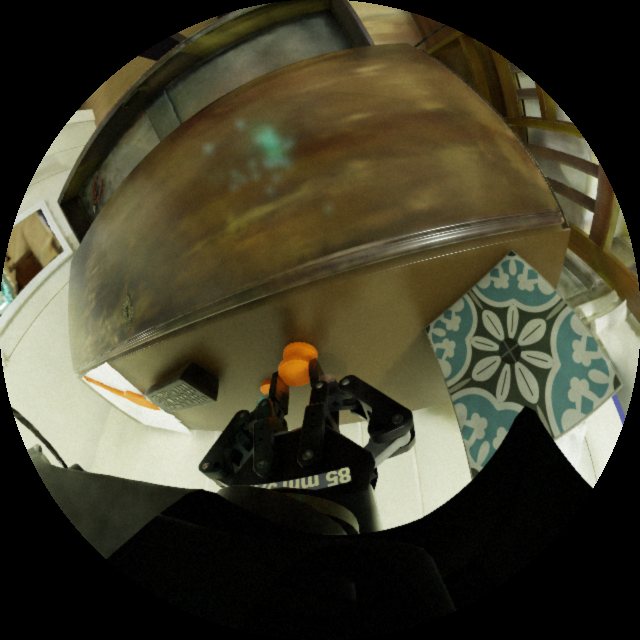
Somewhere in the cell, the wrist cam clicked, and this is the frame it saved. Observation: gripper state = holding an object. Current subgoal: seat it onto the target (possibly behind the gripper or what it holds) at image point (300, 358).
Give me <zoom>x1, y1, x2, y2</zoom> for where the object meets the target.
<zoom>260, 310, 360, 410</zoom>
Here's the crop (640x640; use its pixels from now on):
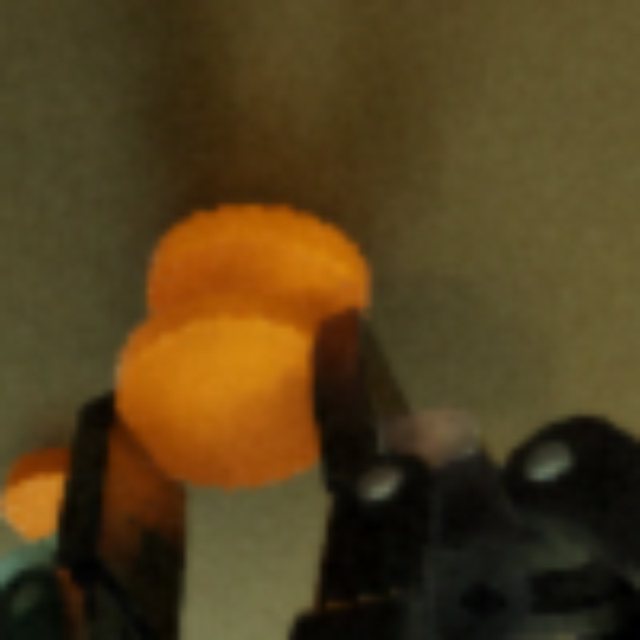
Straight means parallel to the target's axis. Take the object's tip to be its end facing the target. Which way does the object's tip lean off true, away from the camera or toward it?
Away
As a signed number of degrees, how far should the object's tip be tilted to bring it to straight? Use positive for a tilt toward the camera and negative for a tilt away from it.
+14°
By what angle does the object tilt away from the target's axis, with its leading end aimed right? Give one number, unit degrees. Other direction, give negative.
-6
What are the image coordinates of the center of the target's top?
(256, 310)
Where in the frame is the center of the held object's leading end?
(232, 377)
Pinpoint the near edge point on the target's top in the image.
(263, 239)
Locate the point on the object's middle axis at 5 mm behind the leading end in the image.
(233, 401)
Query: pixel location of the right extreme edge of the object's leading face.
(346, 380)
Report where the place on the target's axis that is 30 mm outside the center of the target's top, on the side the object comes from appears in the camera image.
(241, 489)
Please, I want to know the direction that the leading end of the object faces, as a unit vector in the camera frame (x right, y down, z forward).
[-0.12, -0.49, 0.86]
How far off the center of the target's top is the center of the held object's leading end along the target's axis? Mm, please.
12.3 mm
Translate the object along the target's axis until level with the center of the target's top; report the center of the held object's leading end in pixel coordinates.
(239, 307)
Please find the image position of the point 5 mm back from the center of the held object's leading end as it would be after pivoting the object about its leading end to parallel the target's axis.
(229, 407)
